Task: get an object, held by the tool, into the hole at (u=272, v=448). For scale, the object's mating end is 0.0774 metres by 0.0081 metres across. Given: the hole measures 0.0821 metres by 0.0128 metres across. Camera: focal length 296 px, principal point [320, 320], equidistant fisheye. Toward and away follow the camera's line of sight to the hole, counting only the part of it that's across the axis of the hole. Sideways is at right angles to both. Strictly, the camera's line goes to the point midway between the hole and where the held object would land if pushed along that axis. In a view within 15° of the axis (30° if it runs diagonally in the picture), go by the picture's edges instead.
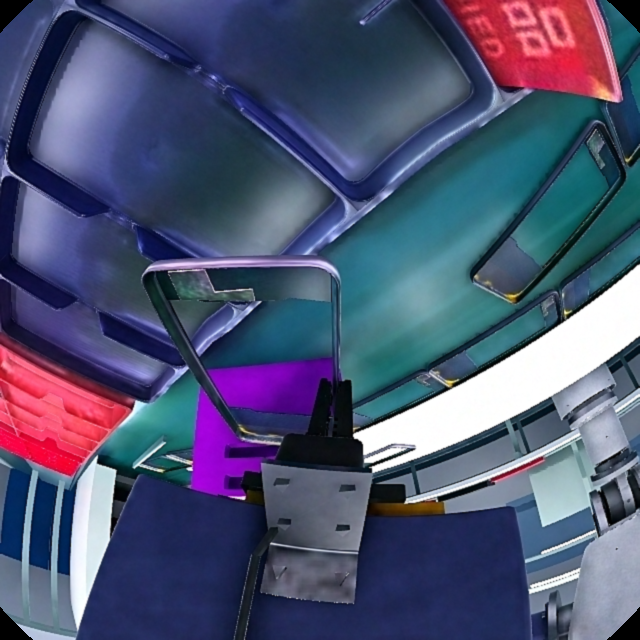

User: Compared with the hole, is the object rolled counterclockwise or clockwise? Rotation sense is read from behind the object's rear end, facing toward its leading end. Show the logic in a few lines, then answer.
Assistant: Across its leading end, its midline runs from [245, 437] to [331, 444]
Matched to the hole, that would run from [245, 444] to [331, 438]
So it's rolled about 10° clockwise
=> clockwise
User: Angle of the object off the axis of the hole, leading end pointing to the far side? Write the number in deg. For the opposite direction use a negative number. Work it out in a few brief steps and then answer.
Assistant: Leading end at [287, 442]
50 mm back along its center line: [277, 415]
If it were straight, that would be at [275, 418]
The difference has a component of 2.2 px to the far side
At about 1.43 px/mm, that's 2.2 / 1.43 = 1.5 mm
Its rear end leans asin(1.5 / 50) = 2° that way, so its leading end points to the near side
=> -2
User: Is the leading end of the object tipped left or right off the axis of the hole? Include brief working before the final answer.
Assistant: Leading end at [287, 442]
50 mm back along its center line: [277, 415]
If it were straight, that would be at [275, 418]
The difference has a component of 3.4 px right
At about 1.56 px/mm, that's 3.4 / 1.56 = 2.2 mm
Its rear end leans asin(2.2 / 50) = 3° that way, so its leading end points left
=> left
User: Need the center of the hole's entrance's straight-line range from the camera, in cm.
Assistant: 24.7 cm
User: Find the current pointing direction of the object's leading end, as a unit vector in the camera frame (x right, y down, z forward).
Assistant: [0.04, 0.69, 0.72]
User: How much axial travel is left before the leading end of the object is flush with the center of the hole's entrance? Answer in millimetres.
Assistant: 8.8 mm
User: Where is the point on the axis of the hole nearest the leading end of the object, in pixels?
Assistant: [270, 445]
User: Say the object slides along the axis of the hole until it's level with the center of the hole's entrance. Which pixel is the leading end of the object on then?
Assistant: [289, 445]
